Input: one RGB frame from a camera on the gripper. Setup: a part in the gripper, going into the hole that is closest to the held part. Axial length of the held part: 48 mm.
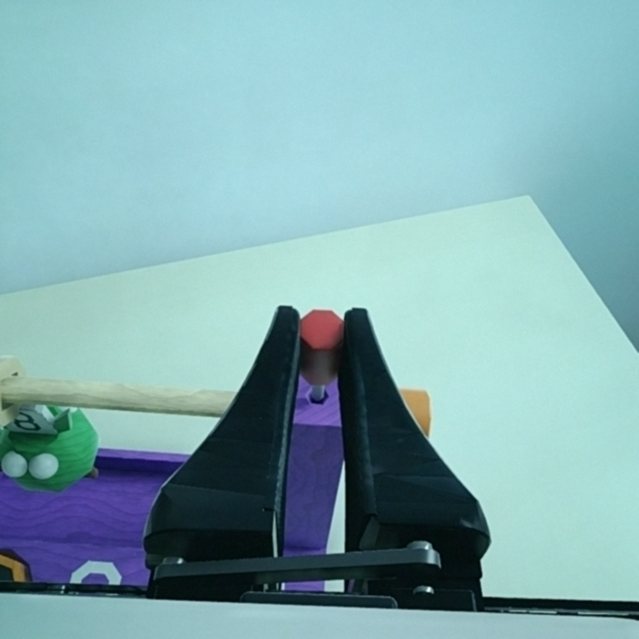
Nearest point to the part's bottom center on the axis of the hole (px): (317, 393)
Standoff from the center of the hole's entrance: 2 mm
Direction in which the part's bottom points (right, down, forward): [-0.03, 0.51, 0.86]
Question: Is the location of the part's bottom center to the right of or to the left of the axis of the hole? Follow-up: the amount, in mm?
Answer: 0 mm
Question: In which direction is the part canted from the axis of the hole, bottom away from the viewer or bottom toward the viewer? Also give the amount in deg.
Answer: Away, 4°
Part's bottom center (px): (317, 398)
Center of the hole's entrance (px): (316, 395)
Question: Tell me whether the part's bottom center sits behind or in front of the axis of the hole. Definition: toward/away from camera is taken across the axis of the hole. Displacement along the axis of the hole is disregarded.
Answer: In front
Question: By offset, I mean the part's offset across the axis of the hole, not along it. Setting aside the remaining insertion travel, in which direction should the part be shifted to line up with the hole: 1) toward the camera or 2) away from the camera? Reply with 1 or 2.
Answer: 2
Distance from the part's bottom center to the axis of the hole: 2 mm
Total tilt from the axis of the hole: 4°
